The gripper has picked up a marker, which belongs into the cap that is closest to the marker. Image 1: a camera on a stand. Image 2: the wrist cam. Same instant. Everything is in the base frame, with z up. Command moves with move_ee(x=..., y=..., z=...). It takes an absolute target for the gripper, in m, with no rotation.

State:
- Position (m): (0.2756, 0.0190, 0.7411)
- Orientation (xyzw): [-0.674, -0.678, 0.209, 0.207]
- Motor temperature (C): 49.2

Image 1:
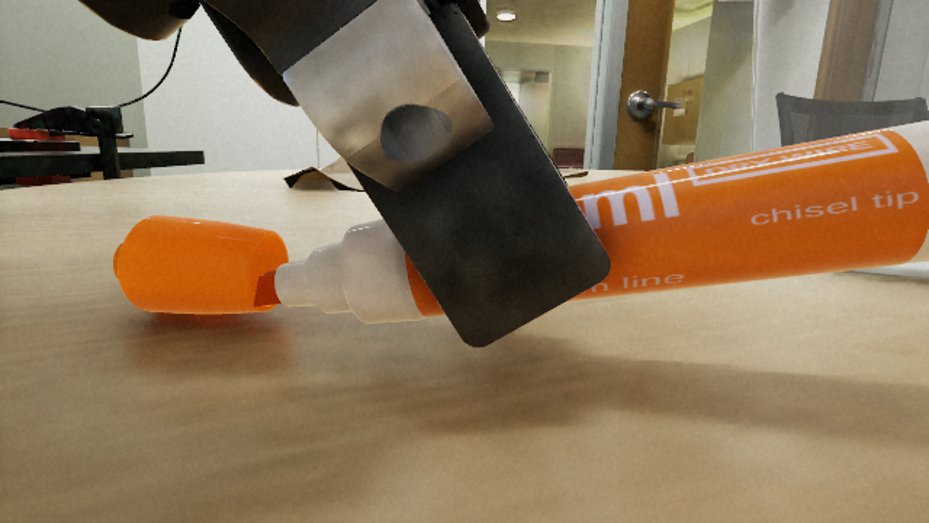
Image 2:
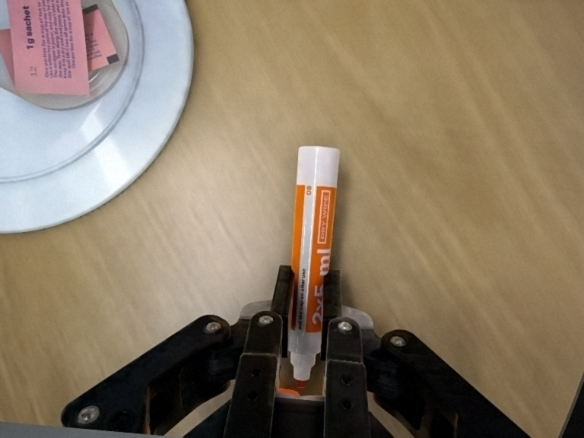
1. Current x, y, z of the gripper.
(0.2756, 0.0190, 0.7411)
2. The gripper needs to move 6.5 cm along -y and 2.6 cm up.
move_ee(x=0.2756, y=-0.0460, z=0.7671)
